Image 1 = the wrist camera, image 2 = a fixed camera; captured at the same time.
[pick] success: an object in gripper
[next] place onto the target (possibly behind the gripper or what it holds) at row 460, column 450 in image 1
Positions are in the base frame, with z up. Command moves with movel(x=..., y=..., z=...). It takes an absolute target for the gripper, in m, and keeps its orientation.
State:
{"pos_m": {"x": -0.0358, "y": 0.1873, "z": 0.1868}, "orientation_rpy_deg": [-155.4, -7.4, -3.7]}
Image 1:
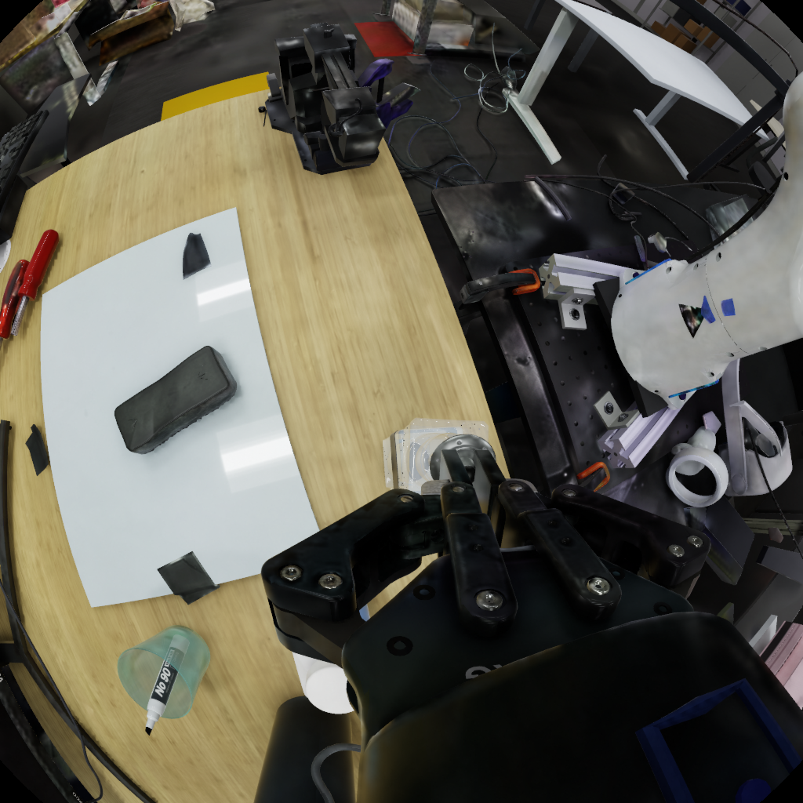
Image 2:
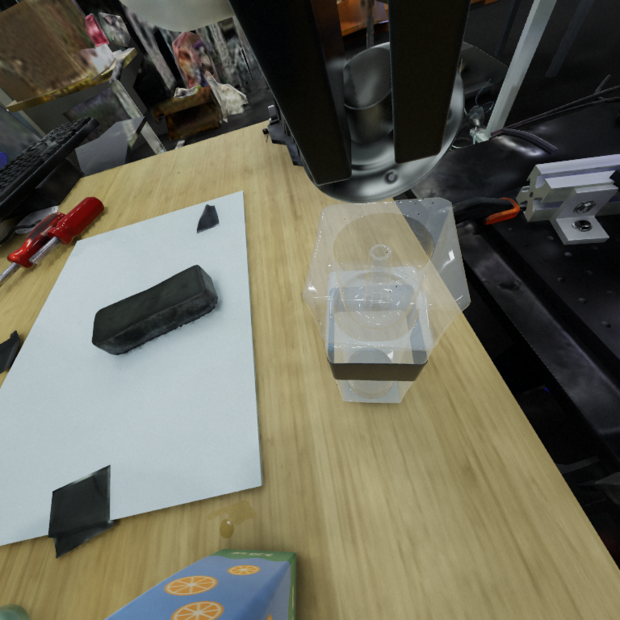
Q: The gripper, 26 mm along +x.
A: movel(x=-0.0098, y=0.1873, z=0.1868)
